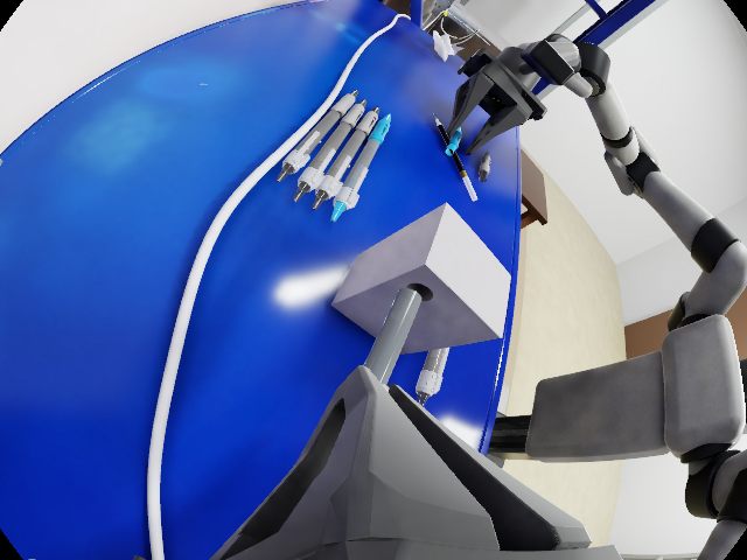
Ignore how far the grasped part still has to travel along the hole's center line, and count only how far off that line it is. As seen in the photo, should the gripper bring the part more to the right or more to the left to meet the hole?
It should bring it more to the right.
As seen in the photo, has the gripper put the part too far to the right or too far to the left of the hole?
It has put it too far to the left.
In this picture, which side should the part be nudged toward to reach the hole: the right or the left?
It should be nudged toward the right.
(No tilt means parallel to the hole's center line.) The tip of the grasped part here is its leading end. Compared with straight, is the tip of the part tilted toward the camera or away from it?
The tip is tilted 3° toward the camera.
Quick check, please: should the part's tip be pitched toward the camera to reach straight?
No
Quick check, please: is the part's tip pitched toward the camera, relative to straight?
Yes
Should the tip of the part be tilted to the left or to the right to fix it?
The tip should be tilted to the left.
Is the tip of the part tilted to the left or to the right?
The tip is tilted to the right.
